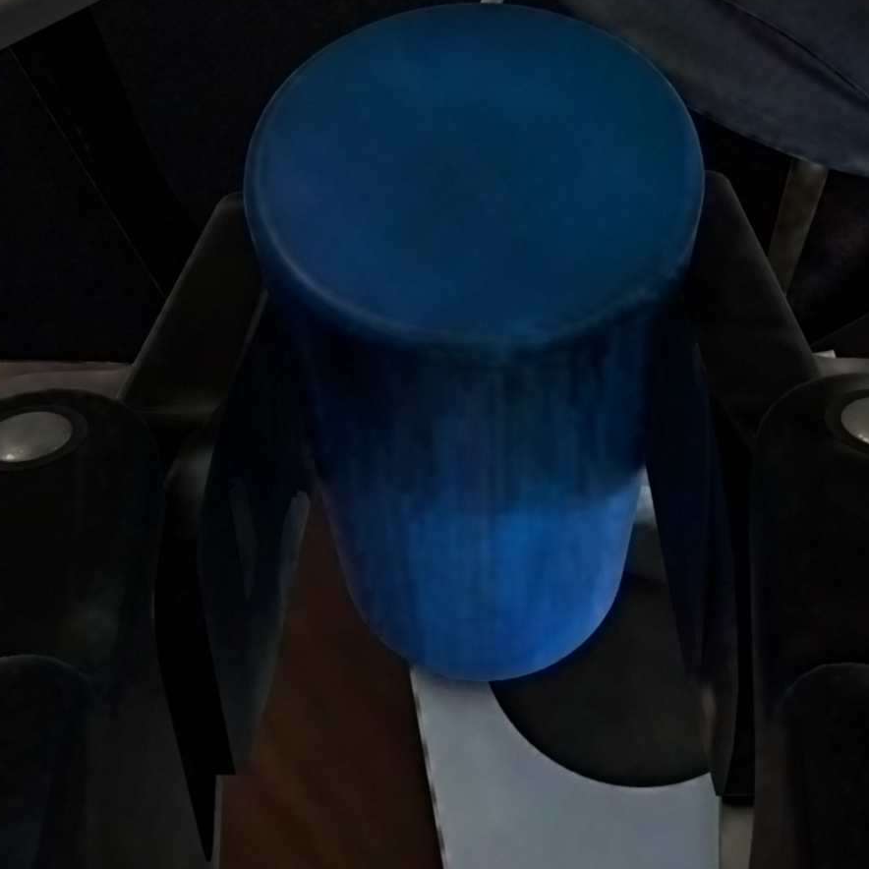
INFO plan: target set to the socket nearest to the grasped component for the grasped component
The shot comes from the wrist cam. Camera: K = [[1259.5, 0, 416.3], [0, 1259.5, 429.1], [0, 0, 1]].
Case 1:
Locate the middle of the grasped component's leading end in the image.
[481, 548]

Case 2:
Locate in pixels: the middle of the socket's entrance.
[631, 628]

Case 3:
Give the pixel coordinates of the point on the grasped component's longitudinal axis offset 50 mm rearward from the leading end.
[473, 253]

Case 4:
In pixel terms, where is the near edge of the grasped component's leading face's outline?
[451, 681]

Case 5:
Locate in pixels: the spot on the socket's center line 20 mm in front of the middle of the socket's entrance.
[655, 575]

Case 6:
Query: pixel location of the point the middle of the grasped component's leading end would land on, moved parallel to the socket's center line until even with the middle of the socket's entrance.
[481, 563]

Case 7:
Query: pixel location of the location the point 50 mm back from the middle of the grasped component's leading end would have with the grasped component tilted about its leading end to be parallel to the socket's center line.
[479, 327]

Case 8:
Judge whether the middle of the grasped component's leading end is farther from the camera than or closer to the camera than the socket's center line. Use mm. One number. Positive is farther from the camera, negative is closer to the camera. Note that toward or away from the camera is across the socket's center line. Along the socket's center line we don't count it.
3.6

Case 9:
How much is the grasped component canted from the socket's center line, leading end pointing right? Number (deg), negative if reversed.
2

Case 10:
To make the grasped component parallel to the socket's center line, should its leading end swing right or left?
left

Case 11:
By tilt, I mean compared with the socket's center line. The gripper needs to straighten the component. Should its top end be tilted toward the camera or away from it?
toward
